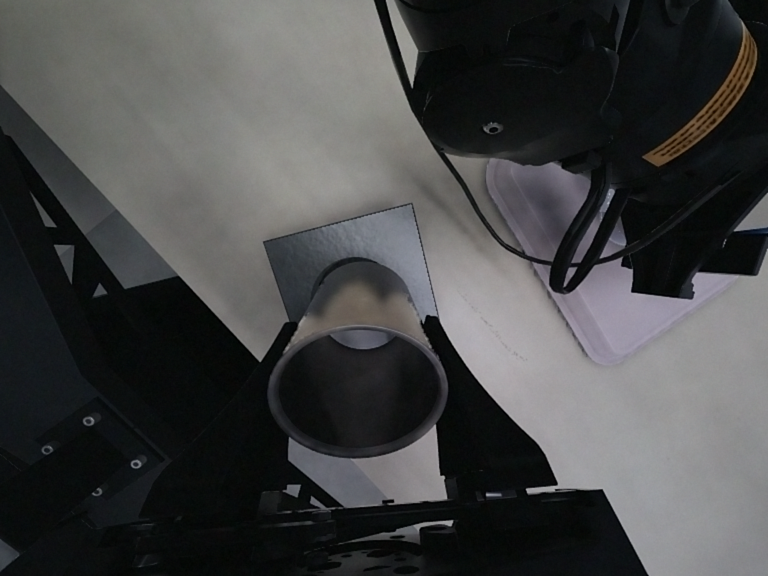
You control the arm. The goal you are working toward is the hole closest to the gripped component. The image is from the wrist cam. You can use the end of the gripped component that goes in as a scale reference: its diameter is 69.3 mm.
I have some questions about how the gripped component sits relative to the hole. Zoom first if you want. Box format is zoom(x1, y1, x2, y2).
zoom(230, 250, 450, 470)
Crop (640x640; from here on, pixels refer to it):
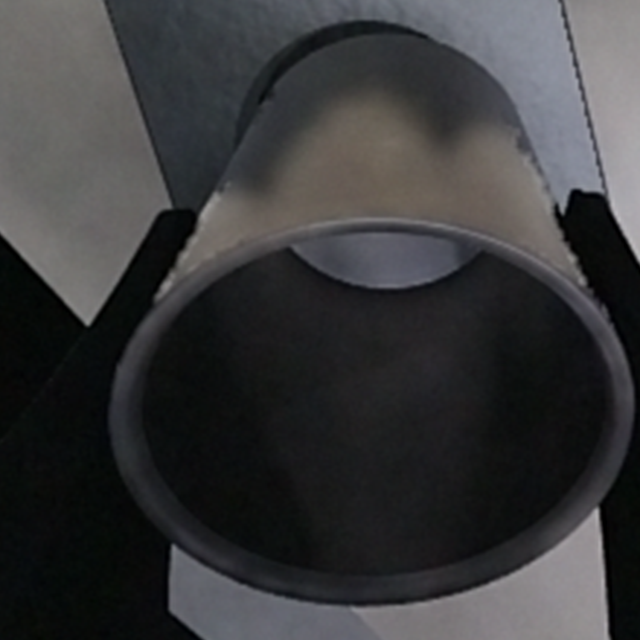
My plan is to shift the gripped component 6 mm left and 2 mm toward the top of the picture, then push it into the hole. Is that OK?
Not yet. Tilt the gripped component's back end 15° toward the top of the picture, pivoting on its leading end. Then make that move, and slide it straight in.
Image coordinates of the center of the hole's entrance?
[367, 152]
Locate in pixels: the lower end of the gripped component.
[390, 169]
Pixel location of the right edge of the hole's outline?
[497, 150]
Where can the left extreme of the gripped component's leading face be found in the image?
[247, 171]
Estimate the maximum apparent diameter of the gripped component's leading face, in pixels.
281 px
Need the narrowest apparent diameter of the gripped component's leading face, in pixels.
249 px
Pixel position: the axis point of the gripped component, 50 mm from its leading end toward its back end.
[385, 299]
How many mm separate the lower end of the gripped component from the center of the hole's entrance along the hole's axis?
Can't tell exactly when looking along the axis: probably 2 to 20 mm. A look from the side would help.
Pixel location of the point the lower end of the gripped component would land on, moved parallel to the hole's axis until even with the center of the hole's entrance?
[391, 157]
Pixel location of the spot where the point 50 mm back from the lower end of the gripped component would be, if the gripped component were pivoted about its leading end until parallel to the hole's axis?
[382, 232]
